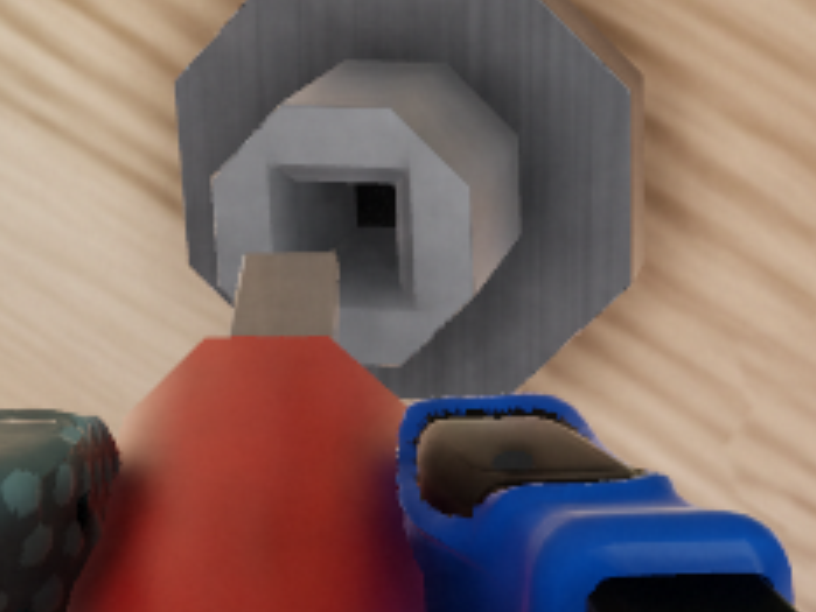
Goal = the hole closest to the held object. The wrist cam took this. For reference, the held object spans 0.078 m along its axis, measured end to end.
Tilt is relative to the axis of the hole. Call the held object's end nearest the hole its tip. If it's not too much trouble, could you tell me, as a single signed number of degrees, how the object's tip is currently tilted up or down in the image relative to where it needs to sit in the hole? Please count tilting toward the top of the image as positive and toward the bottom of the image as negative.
+2°

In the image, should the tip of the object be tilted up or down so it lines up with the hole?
down

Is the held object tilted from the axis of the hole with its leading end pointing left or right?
Left
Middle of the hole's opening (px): (341, 237)
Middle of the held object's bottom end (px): (292, 288)
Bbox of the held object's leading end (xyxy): [246, 247, 336, 329]
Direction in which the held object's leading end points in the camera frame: [-0.04, -0.38, 0.93]
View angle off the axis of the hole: 23°
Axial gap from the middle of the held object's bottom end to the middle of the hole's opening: 14.8 mm
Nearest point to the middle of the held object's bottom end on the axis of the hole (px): (289, 287)
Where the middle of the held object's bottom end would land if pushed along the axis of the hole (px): (343, 239)
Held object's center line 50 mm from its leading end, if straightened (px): (29, 539)
